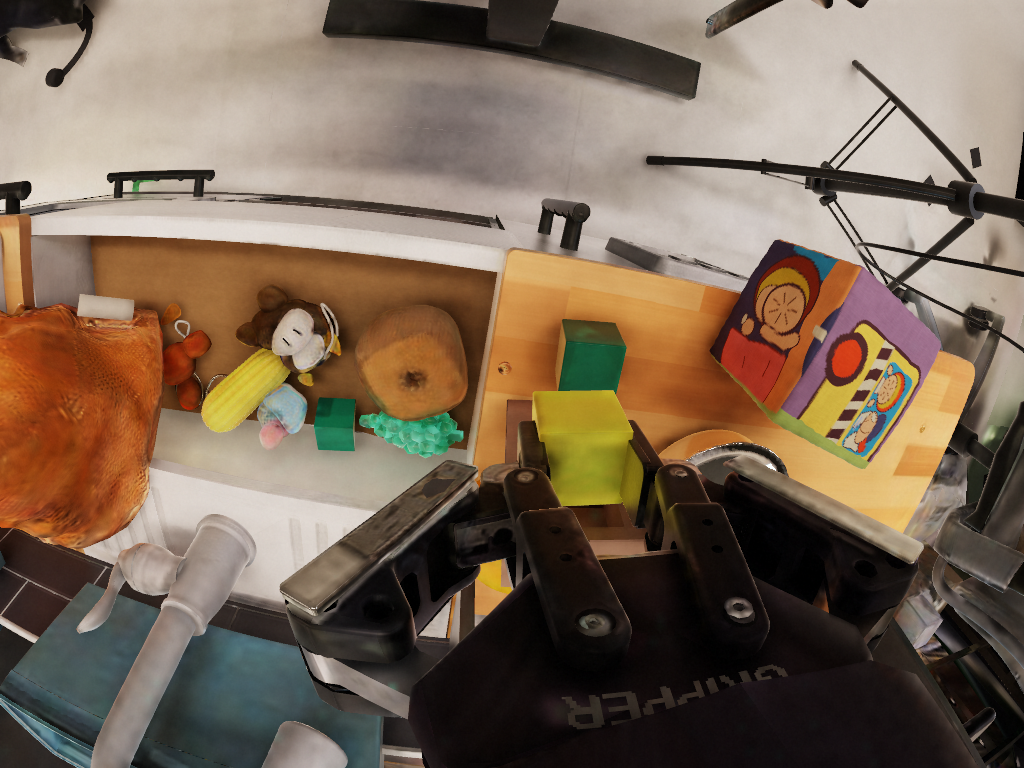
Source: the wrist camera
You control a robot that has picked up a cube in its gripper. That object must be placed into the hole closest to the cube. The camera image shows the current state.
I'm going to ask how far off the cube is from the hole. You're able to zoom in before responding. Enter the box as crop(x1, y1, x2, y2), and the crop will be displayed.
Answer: crop(460, 330, 680, 550)
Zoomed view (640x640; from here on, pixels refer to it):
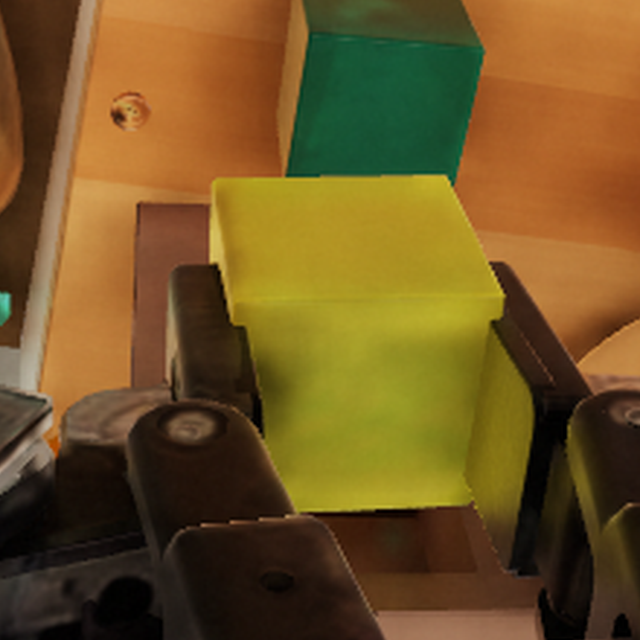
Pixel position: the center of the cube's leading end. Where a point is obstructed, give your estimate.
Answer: x=332, y=438
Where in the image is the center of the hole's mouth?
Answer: x=323, y=490
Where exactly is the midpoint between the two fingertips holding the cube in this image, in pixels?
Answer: x=338, y=327
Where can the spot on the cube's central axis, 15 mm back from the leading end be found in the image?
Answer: x=341, y=338
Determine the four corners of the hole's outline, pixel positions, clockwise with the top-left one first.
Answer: x=186, y=415, x=433, y=420, x=478, y=573, x=191, y=571
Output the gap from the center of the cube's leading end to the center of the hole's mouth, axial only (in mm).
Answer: 8.1
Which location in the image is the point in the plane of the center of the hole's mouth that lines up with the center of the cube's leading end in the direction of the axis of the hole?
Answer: x=325, y=491
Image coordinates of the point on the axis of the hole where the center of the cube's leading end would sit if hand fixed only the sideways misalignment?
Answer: x=329, y=438
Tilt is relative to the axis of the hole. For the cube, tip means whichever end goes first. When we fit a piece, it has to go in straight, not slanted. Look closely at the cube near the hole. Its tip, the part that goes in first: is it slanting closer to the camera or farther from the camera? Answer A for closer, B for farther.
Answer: B
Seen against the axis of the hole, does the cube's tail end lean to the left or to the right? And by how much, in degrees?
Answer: 1 degree left
